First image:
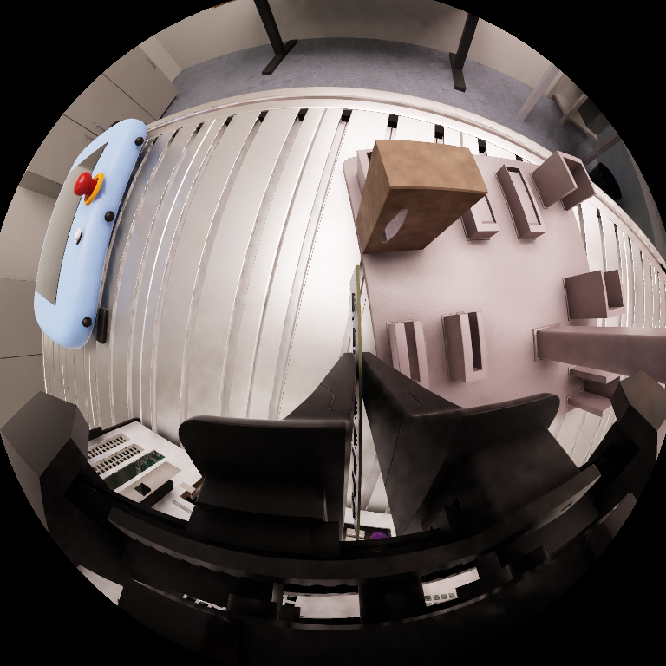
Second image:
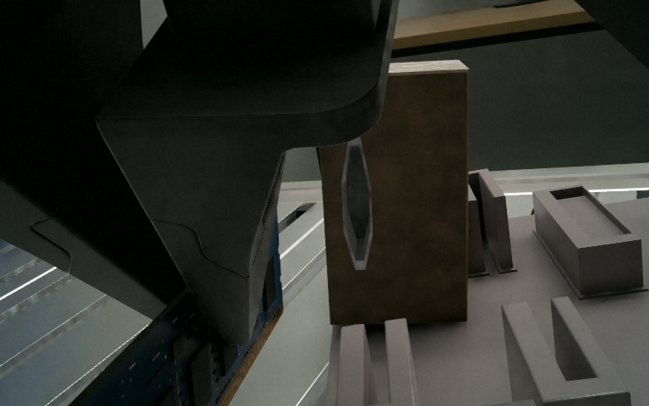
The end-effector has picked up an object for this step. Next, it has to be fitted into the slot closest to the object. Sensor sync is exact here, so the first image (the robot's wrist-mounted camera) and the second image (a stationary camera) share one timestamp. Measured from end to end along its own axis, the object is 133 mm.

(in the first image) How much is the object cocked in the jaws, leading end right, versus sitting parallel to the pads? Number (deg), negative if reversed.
0

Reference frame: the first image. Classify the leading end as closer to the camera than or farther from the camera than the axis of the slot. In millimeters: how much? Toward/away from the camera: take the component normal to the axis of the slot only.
2.9 mm farther

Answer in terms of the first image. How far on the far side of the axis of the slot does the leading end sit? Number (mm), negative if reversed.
+2.9

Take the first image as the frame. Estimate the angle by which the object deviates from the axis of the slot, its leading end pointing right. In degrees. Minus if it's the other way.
+6

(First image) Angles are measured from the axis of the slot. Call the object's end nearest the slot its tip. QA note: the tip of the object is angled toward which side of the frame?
Right

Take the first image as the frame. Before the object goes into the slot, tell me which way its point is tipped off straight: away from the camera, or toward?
Away

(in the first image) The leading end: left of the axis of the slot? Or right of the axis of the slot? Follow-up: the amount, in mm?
21.6 mm left

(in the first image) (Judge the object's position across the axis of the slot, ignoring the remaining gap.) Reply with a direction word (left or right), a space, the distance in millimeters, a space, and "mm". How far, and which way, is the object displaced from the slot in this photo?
left 21.6 mm
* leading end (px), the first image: (353, 274)
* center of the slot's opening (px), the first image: (392, 228)
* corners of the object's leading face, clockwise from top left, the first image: (355, 264), (358, 264), (352, 282), (349, 282)
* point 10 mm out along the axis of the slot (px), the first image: (396, 248)
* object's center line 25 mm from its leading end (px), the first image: (355, 328)
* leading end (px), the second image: (277, 257)
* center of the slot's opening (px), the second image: (356, 204)
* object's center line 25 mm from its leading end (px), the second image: (249, 295)
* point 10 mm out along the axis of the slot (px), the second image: (356, 216)
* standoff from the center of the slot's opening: 18.0 mm
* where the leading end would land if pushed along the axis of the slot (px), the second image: (285, 233)
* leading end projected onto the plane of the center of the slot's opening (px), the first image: (347, 238)

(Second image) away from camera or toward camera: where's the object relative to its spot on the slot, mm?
away from camera, 12.5 mm
